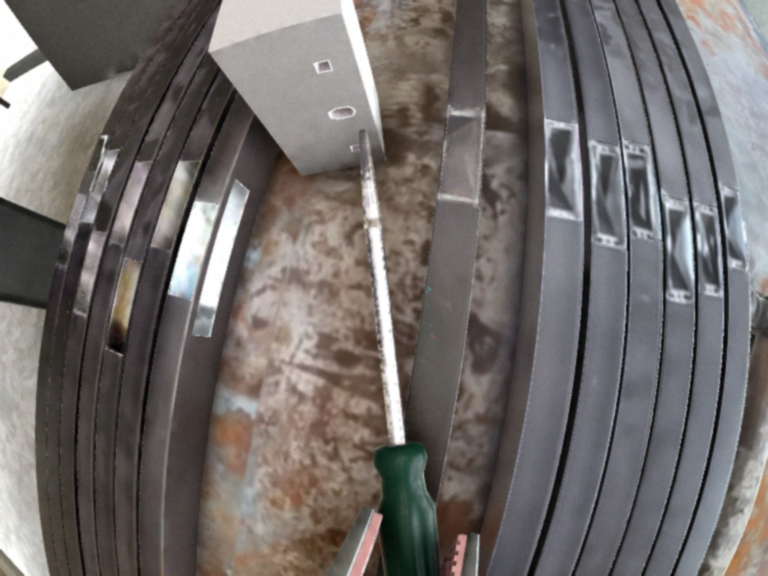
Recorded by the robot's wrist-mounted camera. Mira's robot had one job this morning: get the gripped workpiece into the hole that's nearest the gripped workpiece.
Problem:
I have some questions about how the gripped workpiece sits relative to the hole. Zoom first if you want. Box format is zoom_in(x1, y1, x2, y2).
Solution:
zoom_in(300, 70, 420, 190)
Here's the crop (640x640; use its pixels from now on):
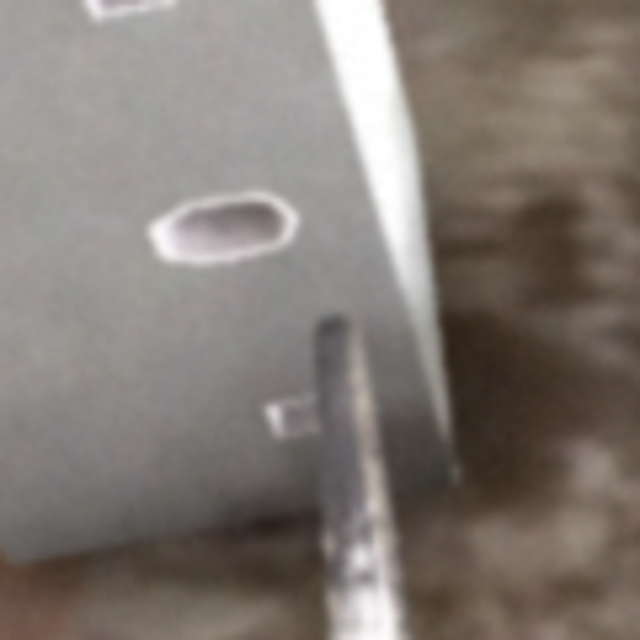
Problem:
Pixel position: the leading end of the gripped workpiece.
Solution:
(335, 317)
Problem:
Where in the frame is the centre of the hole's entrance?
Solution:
(225, 229)
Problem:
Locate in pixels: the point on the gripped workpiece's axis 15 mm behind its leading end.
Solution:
(352, 469)
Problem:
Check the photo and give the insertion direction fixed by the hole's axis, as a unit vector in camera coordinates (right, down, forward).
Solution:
[-0.10, -0.98, 0.19]
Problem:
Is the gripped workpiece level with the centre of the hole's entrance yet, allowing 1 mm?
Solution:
No
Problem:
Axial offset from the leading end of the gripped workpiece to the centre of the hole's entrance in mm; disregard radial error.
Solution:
12.5 mm
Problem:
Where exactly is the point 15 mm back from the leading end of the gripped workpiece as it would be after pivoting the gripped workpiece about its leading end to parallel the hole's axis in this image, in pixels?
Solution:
(350, 473)
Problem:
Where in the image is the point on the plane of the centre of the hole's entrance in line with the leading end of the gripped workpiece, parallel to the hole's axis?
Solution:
(324, 200)
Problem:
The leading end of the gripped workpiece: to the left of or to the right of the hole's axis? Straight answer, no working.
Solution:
Right
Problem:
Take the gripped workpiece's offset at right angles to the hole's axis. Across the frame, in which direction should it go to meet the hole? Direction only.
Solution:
left
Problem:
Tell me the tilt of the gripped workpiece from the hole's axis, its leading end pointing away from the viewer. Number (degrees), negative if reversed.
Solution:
2
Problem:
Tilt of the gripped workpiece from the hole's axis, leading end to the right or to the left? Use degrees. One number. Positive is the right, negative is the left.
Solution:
-1
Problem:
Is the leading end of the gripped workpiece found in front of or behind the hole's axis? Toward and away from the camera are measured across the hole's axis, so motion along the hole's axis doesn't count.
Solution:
In front
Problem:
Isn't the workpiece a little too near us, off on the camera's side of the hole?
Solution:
Yes
